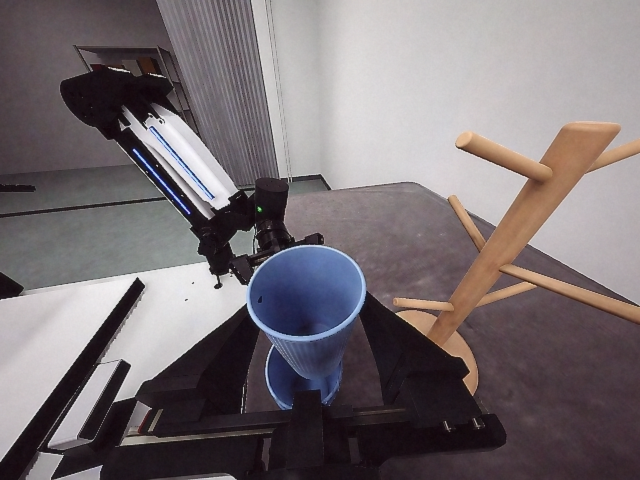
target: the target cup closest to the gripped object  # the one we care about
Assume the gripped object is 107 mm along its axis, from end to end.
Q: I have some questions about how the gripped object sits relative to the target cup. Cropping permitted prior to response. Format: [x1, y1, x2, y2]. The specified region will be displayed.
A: [180, 210, 430, 460]
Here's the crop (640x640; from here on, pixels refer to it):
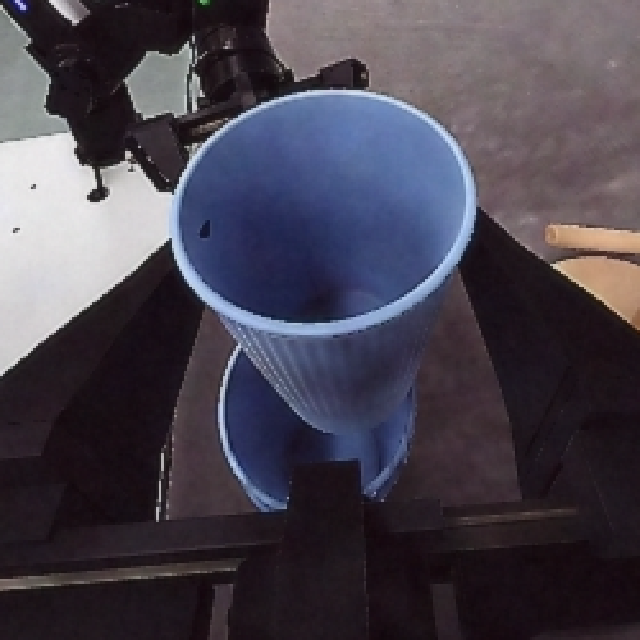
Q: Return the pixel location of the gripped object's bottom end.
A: x=346, y=354
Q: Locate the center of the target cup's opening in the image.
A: x=318, y=384
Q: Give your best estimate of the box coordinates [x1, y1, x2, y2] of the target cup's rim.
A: [224, 296, 409, 507]
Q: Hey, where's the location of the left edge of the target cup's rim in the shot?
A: x=224, y=407
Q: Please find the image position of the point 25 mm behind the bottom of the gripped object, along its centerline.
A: x=343, y=324
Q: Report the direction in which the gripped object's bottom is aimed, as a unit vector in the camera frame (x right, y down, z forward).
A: [0.05, 0.80, 0.60]
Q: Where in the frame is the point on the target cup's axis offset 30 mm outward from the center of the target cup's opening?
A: x=312, y=353
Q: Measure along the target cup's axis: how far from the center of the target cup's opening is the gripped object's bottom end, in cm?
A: Can't tell exactly from this far: probably 1.00 to 3.50 cm. A closer look would settle it.
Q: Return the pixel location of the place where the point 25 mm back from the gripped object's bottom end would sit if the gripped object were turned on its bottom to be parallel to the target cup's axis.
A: x=344, y=325
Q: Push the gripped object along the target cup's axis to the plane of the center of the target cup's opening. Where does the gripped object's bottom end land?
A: x=348, y=369
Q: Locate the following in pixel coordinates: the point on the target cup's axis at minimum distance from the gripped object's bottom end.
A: x=315, y=370
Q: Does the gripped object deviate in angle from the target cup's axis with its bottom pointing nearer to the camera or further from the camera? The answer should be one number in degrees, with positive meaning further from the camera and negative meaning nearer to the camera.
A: -1
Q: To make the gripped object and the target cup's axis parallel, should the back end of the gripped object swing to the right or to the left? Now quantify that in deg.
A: 1° right
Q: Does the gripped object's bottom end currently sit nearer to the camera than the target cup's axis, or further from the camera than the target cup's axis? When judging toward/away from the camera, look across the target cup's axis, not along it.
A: Further
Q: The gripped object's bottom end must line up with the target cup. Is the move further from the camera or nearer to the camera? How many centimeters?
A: 0.32 cm nearer
